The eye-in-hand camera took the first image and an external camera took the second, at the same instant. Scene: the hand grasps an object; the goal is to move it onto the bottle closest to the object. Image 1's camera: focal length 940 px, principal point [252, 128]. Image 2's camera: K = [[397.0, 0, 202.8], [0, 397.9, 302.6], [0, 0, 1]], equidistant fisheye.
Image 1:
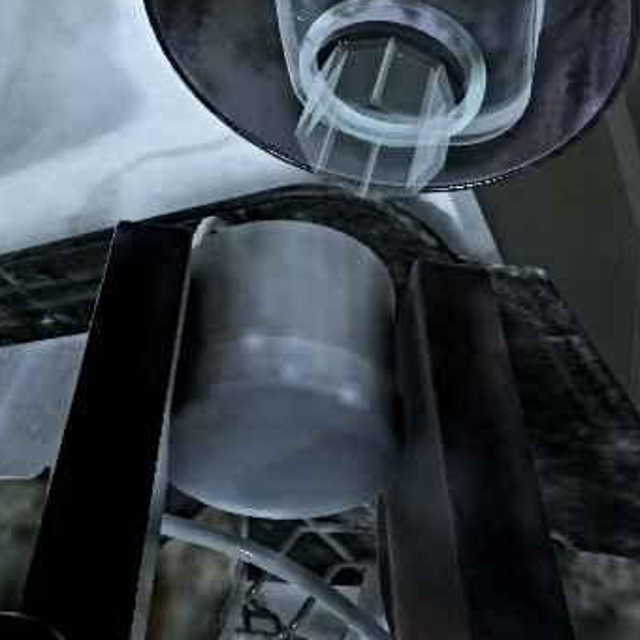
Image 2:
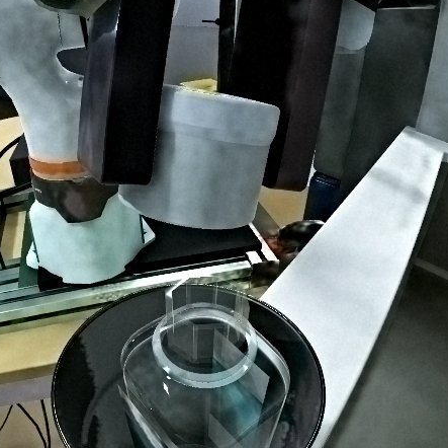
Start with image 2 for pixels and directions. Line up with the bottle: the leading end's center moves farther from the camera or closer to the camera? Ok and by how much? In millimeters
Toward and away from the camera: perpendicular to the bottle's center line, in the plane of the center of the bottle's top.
Farther, 2 mm
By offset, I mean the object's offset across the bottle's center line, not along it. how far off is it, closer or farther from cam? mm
closer, 2 mm
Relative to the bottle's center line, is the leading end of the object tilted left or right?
Left
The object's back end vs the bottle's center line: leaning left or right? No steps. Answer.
Right
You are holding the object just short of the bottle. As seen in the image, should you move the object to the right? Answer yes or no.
Yes
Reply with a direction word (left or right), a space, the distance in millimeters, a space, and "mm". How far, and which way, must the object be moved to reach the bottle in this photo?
right 4 mm
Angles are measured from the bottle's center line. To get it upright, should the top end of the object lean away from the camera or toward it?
toward
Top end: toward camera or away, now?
away
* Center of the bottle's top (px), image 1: [368, 150]
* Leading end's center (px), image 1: [282, 294]
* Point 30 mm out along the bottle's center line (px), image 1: [305, 364]
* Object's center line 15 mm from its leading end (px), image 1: [278, 421]
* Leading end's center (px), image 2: [186, 203]
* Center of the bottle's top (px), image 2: [206, 298]
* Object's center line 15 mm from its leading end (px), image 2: [203, 115]
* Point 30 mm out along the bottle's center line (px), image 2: [211, 162]
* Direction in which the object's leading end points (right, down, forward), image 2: [-0.18, 0.84, 0.51]
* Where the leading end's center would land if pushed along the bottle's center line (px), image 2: [187, 303]
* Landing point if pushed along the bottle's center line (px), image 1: [334, 139]
